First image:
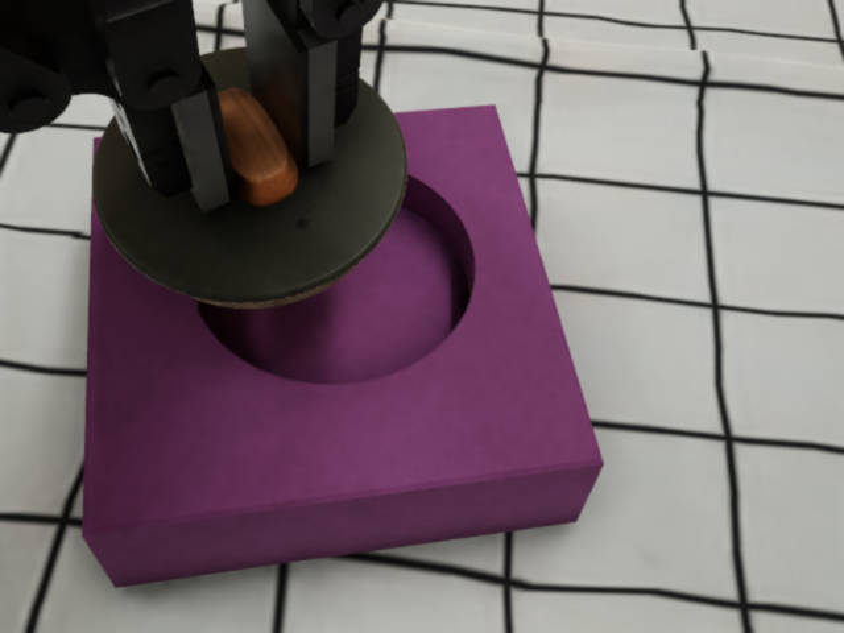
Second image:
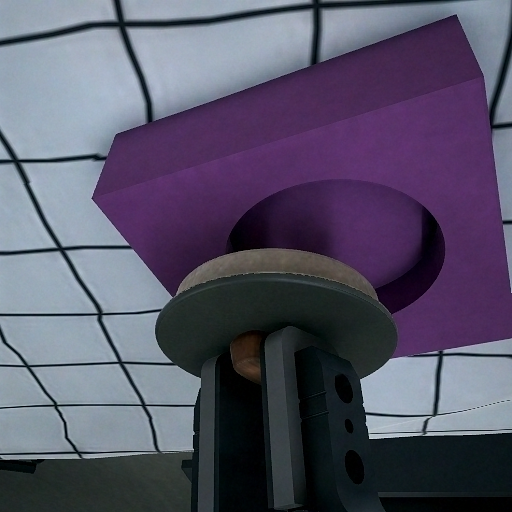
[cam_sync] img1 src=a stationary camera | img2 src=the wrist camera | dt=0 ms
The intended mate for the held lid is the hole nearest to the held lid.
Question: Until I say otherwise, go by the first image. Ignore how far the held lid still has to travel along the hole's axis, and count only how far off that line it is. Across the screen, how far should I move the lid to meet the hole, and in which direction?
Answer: 14.5 mm to the right
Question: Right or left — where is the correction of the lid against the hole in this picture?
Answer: Right
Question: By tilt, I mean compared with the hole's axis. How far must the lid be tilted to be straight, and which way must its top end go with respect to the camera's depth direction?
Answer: 6.0 degrees, top end away from the camera
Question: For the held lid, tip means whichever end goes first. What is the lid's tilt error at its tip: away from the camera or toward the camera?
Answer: The tip is off by 6.0° away from the camera.
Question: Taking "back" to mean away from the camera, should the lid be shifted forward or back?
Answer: forward
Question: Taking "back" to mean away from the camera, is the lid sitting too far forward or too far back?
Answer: too far back
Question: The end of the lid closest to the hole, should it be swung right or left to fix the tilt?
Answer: It should be swung left.
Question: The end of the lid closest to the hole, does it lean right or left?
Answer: It leans right.
